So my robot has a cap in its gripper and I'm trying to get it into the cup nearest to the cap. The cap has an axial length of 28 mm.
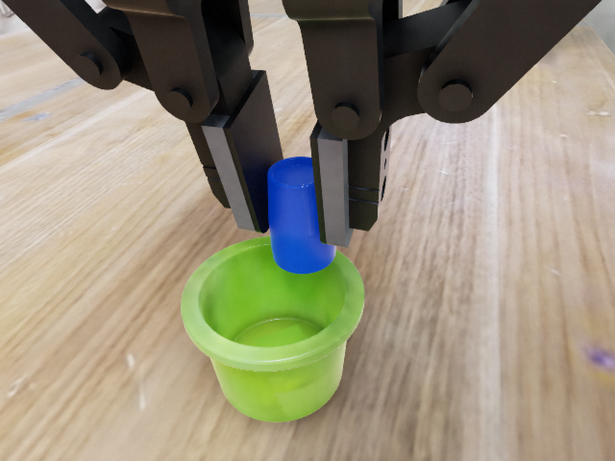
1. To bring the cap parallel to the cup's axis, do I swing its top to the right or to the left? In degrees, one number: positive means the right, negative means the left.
2
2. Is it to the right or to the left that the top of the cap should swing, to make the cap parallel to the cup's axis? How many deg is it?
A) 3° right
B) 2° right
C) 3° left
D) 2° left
B
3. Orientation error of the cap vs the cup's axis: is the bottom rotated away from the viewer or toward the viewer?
Away
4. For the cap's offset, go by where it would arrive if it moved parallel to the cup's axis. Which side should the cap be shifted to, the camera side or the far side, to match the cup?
The camera side, 8.5 mm.
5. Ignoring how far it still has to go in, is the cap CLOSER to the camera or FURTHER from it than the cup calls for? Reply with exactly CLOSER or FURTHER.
FURTHER
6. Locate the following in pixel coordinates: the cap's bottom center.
(304, 252)
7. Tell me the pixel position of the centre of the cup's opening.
(273, 287)
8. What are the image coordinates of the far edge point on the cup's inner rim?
(271, 243)
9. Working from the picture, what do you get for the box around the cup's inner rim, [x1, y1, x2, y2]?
[198, 243, 346, 345]
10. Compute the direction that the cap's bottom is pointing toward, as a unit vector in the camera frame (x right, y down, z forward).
[0.05, 0.79, 0.62]
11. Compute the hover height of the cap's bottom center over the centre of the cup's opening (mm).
5.1 mm
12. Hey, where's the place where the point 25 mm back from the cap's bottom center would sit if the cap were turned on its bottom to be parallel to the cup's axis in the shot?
(300, 177)
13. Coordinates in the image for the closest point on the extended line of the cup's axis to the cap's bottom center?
(271, 274)
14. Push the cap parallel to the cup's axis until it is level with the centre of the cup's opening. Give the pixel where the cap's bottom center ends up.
(304, 266)
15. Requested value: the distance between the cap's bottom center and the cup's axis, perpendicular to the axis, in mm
12.9 mm
